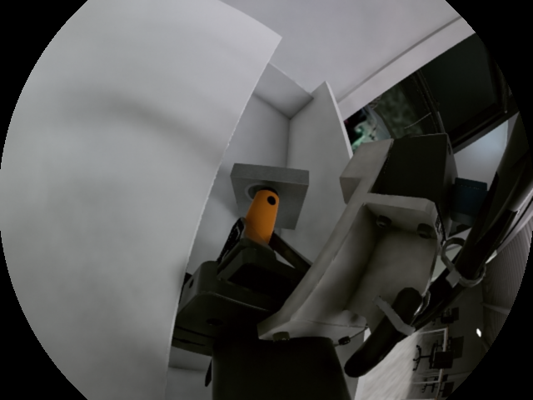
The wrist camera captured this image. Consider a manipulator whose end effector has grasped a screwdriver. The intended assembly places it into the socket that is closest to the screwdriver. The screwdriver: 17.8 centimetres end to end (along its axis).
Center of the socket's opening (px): (261, 193)
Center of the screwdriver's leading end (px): (269, 192)
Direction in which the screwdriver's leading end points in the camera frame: [0.26, -0.79, 0.56]
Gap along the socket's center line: 0.0016 m
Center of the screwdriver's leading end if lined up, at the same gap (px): (261, 195)
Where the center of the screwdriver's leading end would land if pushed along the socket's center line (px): (269, 191)
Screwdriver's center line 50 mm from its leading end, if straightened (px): (261, 241)

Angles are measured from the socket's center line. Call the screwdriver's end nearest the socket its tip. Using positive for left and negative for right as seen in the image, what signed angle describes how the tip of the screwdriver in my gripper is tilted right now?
-7°

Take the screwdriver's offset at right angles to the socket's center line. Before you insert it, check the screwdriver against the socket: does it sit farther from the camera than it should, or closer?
Closer

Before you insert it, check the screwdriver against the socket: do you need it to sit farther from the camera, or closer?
Farther

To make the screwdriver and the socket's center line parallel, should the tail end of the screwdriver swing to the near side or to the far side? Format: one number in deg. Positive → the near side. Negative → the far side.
-2

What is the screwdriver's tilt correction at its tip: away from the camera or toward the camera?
The tip needs 2° toward the camera.
